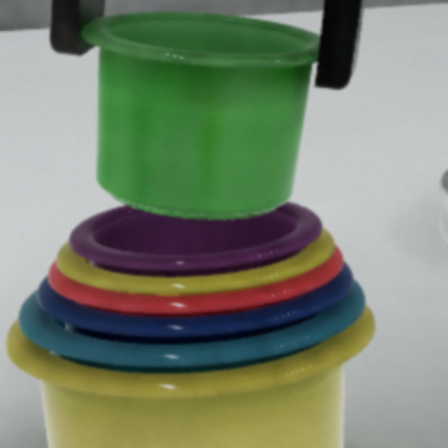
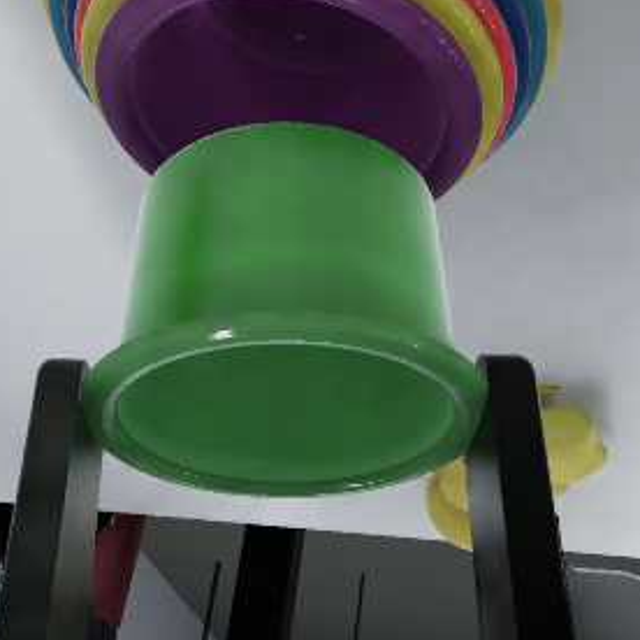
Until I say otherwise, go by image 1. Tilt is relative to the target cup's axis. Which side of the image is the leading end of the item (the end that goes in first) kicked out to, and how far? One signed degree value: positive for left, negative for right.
8°
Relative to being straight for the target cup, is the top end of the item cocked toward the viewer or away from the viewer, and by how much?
Toward the viewer, 2°
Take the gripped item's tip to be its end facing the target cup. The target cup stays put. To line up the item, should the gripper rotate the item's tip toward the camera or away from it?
Rotate the tip 2° toward the camera.
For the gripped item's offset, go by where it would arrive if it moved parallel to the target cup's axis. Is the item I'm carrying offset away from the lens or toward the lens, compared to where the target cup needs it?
It's offset toward the lens.
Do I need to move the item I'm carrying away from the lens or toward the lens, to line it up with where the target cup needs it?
I need to move it away from the lens.
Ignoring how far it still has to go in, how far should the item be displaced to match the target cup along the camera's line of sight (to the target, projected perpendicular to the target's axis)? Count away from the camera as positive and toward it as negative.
+9 mm
